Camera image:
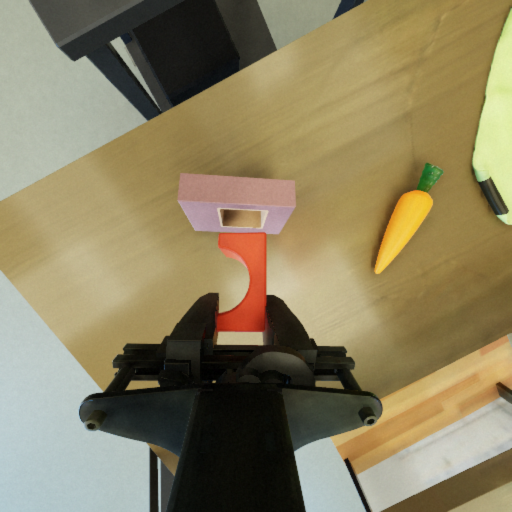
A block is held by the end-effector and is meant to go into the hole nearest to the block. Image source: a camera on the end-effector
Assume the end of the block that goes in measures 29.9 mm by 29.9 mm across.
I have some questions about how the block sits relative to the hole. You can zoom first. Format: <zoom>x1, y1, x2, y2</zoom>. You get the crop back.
<zoom>90, 130, 350, 390</zoom>
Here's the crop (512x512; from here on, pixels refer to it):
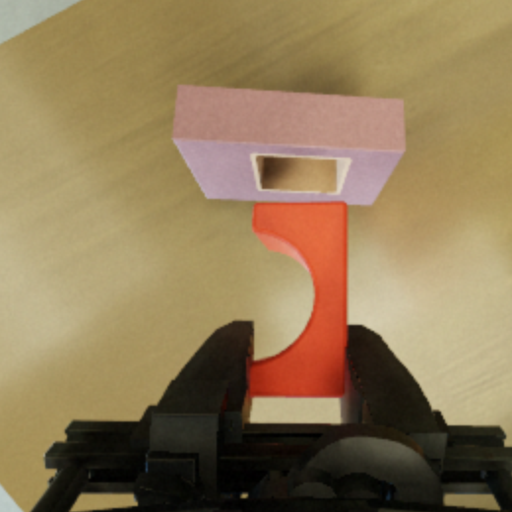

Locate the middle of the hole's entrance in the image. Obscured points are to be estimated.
(300, 176)

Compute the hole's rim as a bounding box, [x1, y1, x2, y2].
[255, 155, 346, 192]

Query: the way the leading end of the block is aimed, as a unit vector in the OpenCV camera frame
[0.00, -0.98, 0.21]

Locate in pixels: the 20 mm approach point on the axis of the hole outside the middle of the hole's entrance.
(298, 222)

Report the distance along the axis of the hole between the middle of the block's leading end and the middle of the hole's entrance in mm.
23.6 mm

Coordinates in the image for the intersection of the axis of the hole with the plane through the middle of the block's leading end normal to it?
(298, 230)

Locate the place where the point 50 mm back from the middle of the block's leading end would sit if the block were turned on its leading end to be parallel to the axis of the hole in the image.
(300, 363)

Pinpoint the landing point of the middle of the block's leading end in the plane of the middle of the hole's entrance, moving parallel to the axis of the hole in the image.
(305, 152)

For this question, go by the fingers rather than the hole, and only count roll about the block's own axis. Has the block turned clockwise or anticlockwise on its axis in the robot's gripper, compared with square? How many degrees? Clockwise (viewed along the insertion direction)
Anticlockwise, 6°

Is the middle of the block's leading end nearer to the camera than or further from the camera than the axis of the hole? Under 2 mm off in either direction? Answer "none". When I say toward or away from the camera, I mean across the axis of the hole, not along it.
Nearer

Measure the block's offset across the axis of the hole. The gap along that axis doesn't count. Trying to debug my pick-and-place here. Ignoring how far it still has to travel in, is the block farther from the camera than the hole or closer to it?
Closer
